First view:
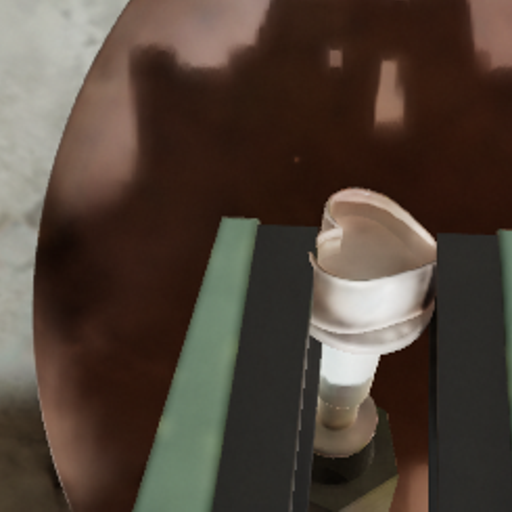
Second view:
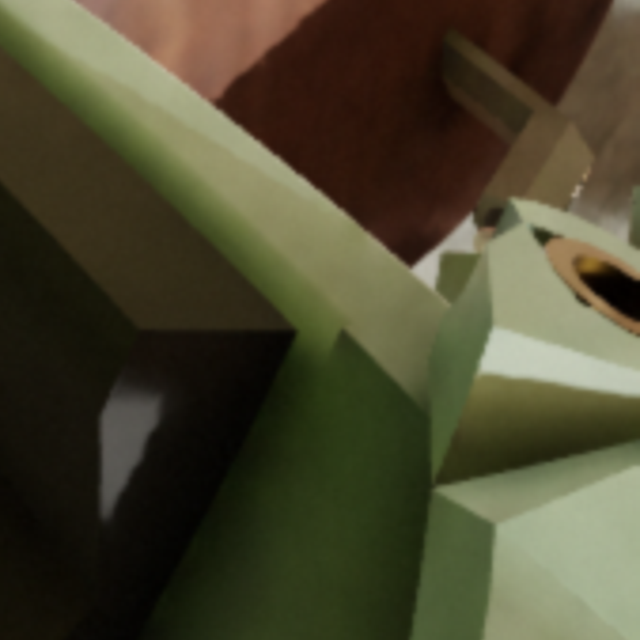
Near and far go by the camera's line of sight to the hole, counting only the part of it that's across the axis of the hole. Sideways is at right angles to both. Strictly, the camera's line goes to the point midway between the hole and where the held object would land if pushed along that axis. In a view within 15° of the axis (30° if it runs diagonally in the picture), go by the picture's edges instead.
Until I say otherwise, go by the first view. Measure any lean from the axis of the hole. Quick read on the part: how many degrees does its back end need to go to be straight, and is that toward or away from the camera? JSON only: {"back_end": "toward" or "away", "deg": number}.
{"back_end": "away", "deg": 7}
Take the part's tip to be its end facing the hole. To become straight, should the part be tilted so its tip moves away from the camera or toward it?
It should be tilted so its tip moves toward the camera.
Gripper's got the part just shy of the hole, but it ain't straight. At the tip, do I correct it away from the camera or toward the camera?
Toward
